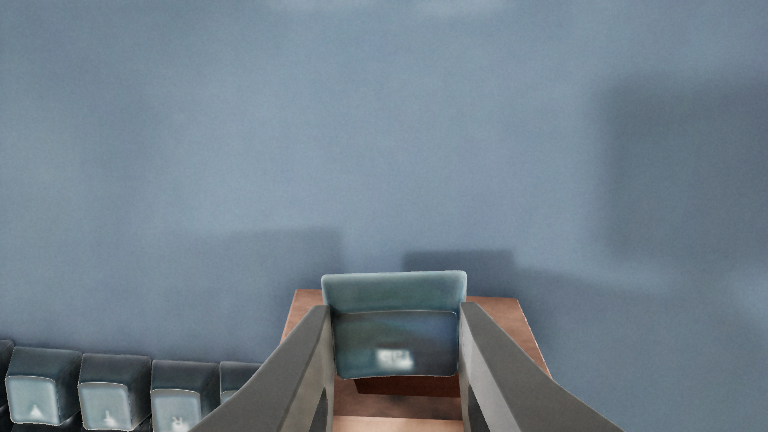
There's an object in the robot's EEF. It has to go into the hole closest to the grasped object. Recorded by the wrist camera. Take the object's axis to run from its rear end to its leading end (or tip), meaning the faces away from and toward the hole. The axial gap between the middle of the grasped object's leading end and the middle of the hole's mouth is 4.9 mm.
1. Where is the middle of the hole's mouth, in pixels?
(419, 377)
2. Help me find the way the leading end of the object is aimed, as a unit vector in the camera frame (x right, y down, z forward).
[0.03, 0.92, 0.38]
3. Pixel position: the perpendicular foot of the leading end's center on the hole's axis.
(421, 356)
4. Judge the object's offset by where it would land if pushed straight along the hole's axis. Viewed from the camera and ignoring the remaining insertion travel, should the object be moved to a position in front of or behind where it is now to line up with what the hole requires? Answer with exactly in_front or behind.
behind
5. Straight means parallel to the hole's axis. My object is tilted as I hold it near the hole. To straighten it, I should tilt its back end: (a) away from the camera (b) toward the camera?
a
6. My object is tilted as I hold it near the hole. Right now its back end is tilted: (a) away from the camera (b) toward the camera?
b
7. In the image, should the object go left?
No
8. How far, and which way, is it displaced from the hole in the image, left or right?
4.8 mm left
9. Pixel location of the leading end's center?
(396, 364)
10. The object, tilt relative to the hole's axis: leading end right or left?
right
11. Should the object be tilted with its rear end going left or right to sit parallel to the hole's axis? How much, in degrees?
right, 4°
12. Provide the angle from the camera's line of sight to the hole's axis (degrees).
56°
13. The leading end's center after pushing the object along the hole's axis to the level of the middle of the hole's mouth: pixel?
(395, 385)
